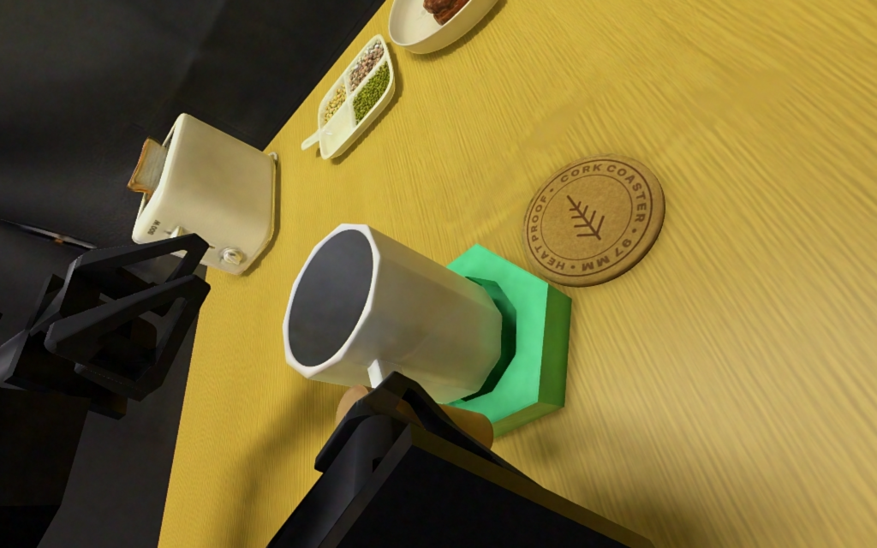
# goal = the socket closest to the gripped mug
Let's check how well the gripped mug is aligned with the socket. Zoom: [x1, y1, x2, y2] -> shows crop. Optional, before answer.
[240, 160, 570, 490]
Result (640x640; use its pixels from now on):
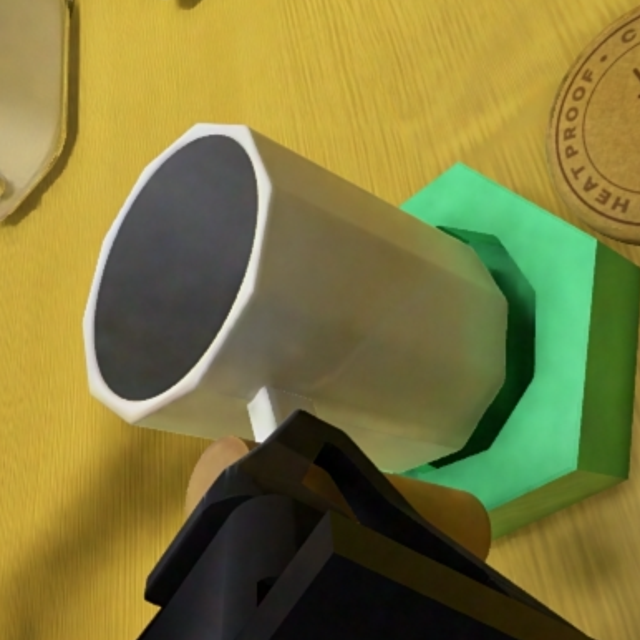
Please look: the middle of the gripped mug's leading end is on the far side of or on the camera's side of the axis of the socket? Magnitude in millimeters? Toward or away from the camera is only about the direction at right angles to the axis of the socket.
far side, 4.6 mm
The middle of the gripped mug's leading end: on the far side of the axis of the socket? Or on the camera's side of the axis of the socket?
far side
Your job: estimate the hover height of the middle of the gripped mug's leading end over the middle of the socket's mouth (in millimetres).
1.6 mm
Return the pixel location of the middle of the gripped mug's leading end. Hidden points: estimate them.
(415, 350)
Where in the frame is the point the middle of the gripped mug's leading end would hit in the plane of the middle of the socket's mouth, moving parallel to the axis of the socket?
(418, 351)
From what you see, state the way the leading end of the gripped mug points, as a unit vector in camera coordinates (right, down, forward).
[0.66, 0.34, 0.67]
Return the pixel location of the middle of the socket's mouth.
(431, 342)
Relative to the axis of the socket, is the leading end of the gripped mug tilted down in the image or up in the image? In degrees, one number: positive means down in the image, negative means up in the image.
1
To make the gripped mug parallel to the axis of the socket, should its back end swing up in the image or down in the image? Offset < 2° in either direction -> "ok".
ok
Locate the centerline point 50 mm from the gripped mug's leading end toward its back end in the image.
(313, 315)
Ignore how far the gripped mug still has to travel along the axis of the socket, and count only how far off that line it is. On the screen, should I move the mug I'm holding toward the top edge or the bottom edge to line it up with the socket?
top
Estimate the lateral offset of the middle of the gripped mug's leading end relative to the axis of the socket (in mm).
6.4 mm
